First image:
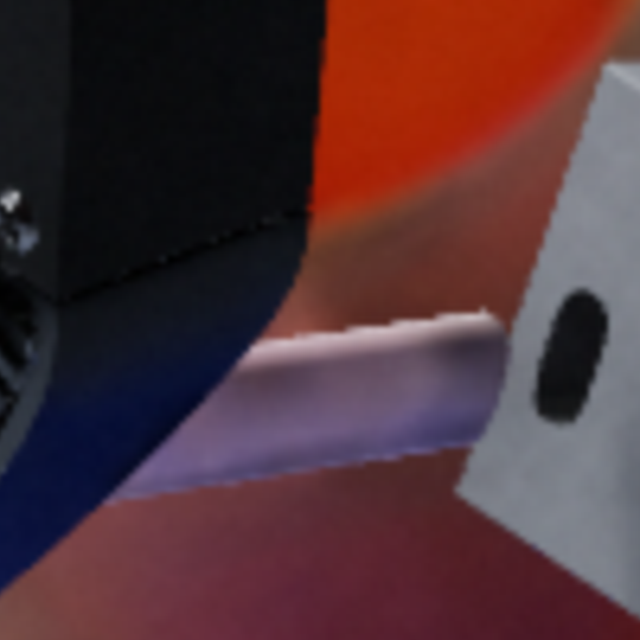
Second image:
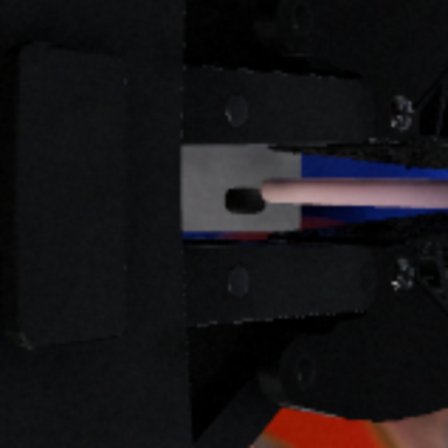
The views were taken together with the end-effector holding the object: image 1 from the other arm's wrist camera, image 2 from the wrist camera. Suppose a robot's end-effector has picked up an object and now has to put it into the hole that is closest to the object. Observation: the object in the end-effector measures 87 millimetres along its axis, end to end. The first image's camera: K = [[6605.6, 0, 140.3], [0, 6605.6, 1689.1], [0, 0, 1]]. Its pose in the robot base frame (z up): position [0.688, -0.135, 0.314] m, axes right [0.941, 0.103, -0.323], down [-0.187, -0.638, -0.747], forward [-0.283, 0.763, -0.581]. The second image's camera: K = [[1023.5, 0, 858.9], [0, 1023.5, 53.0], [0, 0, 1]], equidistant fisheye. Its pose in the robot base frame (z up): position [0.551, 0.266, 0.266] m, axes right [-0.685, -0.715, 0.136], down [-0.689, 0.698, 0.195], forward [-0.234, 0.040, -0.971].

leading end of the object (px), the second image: (276, 190)
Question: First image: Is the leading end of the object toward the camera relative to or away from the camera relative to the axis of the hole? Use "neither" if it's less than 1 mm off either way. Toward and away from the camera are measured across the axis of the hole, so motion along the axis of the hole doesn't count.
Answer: toward
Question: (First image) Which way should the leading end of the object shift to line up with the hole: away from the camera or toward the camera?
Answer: away
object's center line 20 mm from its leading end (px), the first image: (335, 399)
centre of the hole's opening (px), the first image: (571, 358)
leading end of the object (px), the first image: (488, 376)
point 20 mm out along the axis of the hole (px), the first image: (422, 365)
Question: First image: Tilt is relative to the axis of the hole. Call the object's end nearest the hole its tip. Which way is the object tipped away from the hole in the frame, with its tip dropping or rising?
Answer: rising
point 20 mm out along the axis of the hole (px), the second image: (289, 205)
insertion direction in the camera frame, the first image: [0.71, -0.17, 0.69]
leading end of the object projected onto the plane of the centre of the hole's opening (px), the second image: (244, 187)
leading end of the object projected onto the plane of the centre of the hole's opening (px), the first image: (596, 371)
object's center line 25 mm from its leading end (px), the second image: (342, 191)
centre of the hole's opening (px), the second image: (245, 200)
